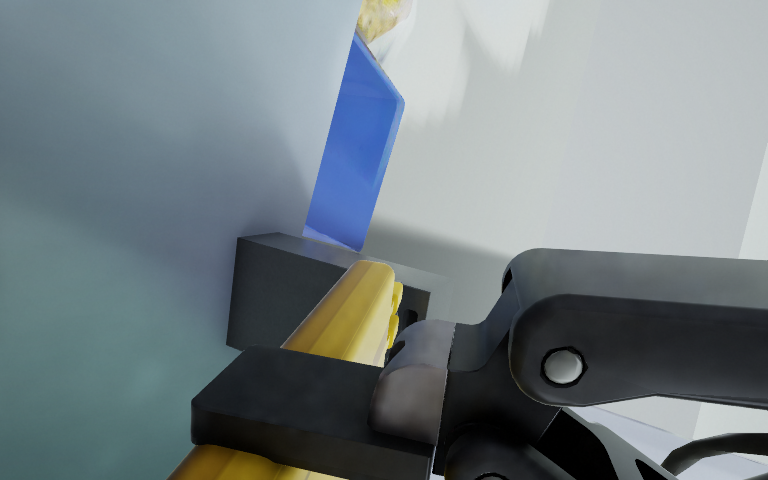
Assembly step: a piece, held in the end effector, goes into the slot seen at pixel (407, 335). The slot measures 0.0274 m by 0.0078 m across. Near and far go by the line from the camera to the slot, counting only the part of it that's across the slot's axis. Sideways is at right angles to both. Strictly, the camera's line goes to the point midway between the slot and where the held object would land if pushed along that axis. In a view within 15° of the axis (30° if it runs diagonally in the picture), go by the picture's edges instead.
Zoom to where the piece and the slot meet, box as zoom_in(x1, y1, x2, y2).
zoom_in(250, 200, 440, 390)
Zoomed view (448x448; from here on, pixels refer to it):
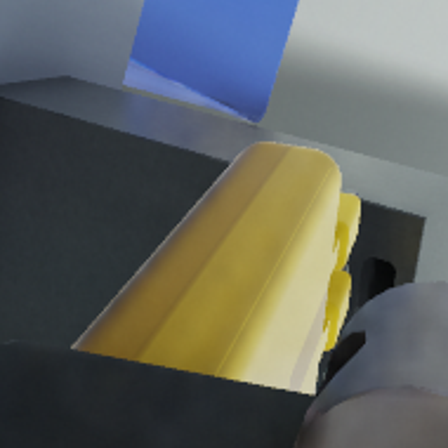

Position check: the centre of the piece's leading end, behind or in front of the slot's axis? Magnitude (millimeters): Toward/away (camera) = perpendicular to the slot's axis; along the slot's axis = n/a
In front, 10.4 mm

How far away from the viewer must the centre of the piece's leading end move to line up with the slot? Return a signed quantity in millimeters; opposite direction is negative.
10.4
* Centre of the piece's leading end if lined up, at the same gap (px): x=348, y=334
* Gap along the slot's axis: 11.5 mm
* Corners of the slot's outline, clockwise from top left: x=364, y=254, x=397, y=264, x=376, y=384, x=343, y=372
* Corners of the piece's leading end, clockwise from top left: x=346, y=188, x=358, y=190, x=345, y=293, x=333, y=291
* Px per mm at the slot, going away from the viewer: 4.1
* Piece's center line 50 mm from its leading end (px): x=302, y=344

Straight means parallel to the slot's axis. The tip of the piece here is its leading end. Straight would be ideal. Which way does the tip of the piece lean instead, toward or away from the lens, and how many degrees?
Away from the lens, 10°

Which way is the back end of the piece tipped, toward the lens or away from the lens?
Toward the lens
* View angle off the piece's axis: 21 degrees
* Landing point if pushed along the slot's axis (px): x=368, y=230
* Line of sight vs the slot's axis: 28 degrees
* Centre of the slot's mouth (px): x=370, y=319
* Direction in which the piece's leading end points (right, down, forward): [0.17, -0.21, 0.96]
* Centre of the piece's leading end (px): x=346, y=241
